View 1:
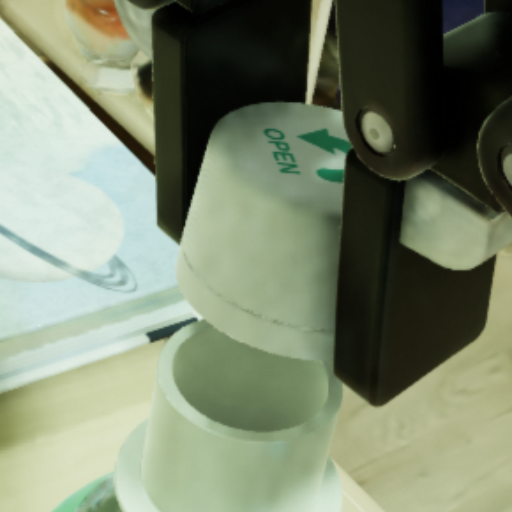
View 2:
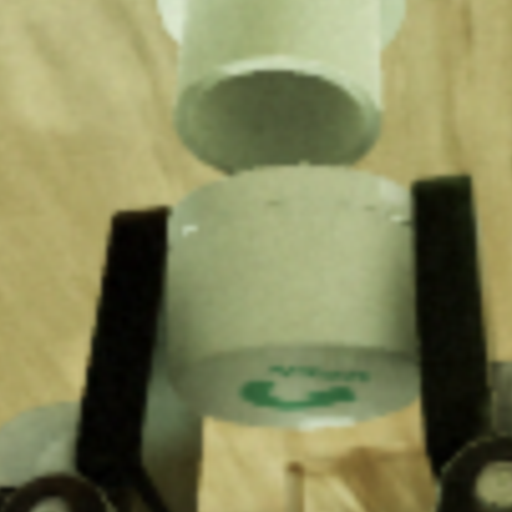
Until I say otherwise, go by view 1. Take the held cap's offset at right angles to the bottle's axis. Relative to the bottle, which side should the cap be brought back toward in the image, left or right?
Left
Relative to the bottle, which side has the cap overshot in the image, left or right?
Right
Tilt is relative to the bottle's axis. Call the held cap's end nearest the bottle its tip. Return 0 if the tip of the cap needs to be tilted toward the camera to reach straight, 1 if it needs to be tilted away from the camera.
1
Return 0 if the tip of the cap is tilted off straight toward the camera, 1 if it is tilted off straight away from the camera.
0
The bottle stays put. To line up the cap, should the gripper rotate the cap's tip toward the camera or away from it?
Rotate the tip 6° away from the camera.
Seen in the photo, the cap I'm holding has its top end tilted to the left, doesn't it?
No
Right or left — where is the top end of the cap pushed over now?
It is pushed over to the right.
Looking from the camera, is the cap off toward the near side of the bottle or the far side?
Far side
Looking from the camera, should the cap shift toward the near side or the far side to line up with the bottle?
Near side
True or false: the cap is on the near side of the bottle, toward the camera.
False
